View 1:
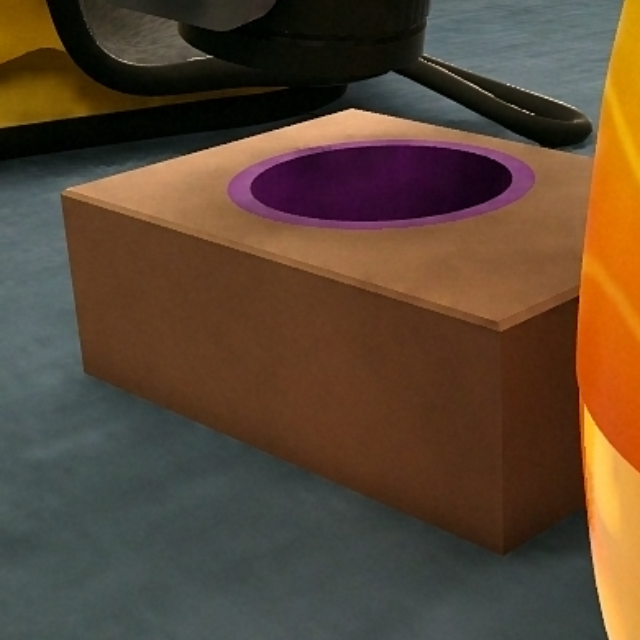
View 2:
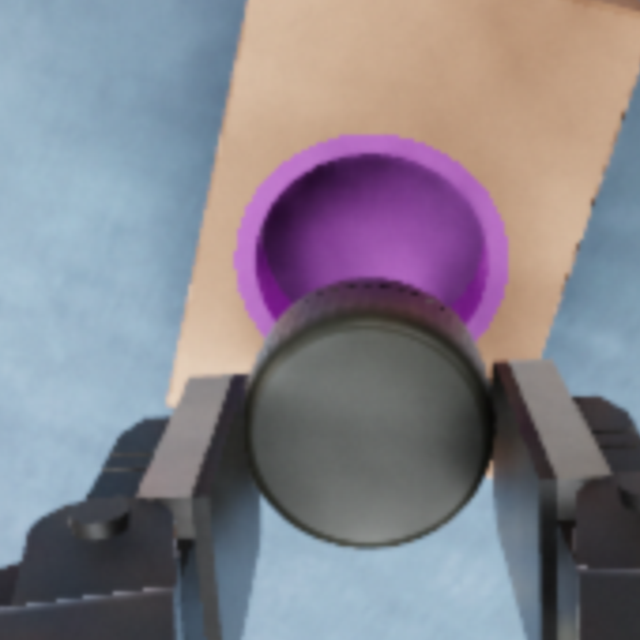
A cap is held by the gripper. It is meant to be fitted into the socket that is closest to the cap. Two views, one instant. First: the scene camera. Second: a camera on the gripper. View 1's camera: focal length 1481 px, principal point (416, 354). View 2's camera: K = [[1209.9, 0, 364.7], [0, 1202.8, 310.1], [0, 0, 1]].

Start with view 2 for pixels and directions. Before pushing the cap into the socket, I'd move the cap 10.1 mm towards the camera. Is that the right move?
No. Swing the cap's back end 10° away from the camera, pivoting on its leading end. Then make that move, and push it straight in.
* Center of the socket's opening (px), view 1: (381, 180)
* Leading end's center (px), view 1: (301, 38)
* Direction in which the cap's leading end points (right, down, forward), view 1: [-0.11, 0.87, 0.47]
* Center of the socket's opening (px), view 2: (371, 265)
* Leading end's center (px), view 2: (369, 389)
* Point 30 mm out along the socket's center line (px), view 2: (365, 368)
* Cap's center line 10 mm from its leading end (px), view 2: (368, 416)
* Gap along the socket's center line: 16.1 mm
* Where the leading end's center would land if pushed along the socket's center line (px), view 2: (372, 333)
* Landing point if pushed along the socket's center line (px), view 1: (309, 171)
